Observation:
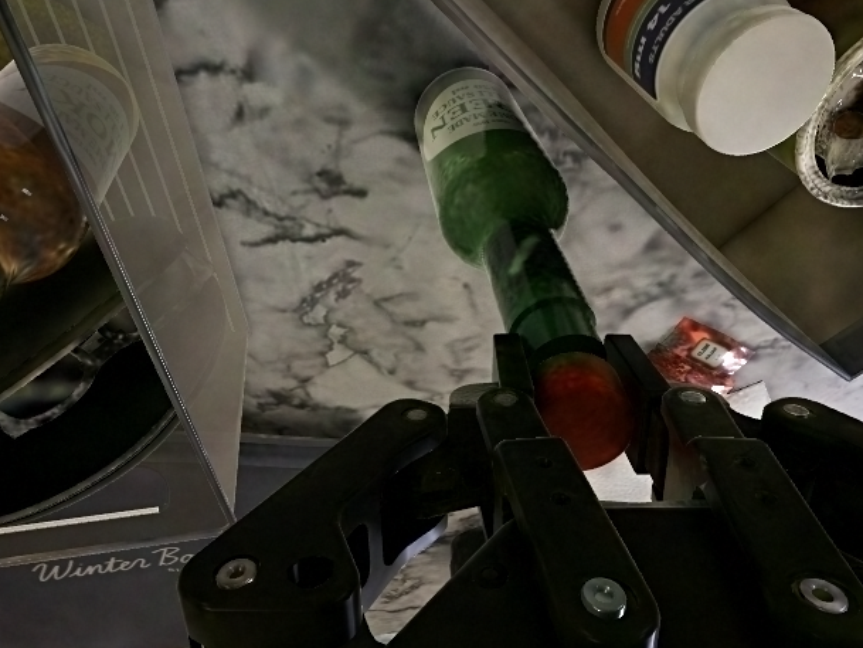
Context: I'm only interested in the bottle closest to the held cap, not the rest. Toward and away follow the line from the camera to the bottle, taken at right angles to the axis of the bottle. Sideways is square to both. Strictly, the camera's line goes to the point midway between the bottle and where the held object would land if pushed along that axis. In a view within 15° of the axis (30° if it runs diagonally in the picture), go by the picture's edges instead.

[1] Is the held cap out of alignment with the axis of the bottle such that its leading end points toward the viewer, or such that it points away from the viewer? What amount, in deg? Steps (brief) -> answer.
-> If it were straight, the held cap would be seen about 51° from end-on
It's seen about 37° from end-on
Its rear end leans 51 - 37 = 14° toward the viewer, so its leading end points away from the viewer
Answer: 14 degrees away
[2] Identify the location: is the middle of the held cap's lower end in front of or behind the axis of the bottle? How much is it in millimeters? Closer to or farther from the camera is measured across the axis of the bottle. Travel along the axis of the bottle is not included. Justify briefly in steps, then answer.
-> Leading end at (570, 394), bottle at (566, 366)
Gap along the axis ≈ 9.4 mm
Pushed straight on, it lands at (560, 368)
Its miss has a component of 0.5 px away from the viewer
Scale that way ≈ 2.51 px/mm
Offset = 0.5 / 2.51 = 0.2 mm
Answer: 0.2 mm behind
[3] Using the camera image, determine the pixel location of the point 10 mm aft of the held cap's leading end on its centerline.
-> (577, 418)
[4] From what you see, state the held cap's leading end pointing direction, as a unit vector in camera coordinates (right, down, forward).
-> [-0.01, -0.48, 0.88]
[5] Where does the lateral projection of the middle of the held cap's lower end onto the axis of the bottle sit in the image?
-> (576, 391)
